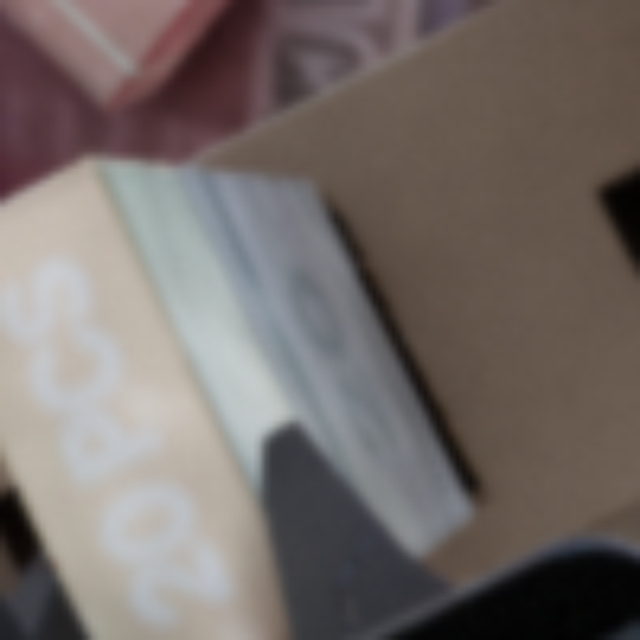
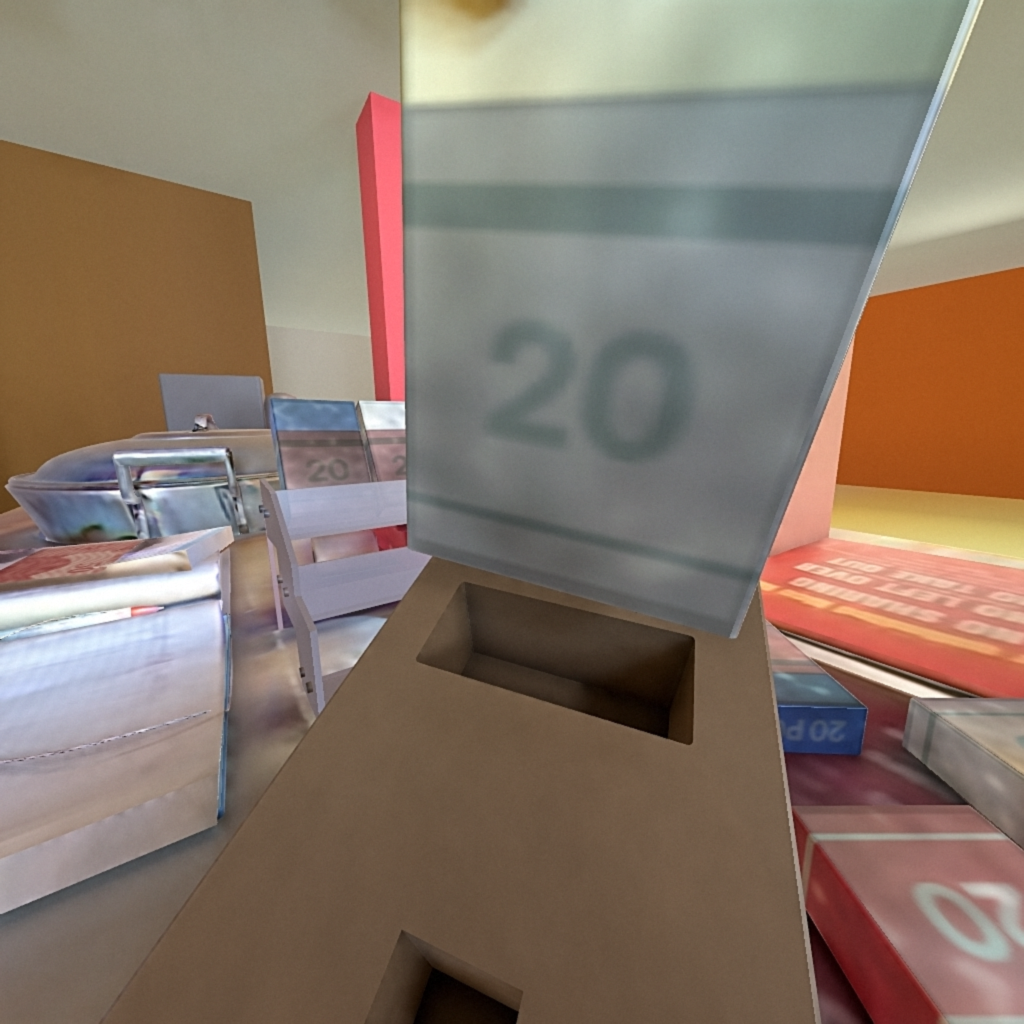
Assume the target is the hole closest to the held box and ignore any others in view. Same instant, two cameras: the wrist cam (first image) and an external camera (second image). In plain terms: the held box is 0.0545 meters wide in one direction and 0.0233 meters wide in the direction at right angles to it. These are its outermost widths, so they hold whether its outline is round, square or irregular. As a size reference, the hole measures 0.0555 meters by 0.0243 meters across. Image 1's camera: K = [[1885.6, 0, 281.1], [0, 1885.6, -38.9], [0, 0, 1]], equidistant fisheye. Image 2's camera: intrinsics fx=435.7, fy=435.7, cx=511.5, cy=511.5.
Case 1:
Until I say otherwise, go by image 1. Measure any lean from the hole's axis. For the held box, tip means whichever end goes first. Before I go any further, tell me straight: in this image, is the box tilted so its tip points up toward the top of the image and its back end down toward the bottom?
Yes

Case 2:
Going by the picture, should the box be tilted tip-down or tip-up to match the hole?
tip-down

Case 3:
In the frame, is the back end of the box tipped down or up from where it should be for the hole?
down

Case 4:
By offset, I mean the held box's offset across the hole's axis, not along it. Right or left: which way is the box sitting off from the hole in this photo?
left

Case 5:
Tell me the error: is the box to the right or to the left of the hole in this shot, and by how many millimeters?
To the left, 2.5 millimeters

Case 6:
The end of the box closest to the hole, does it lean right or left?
It leans right.

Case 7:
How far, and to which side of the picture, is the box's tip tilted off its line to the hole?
13.3° to the right
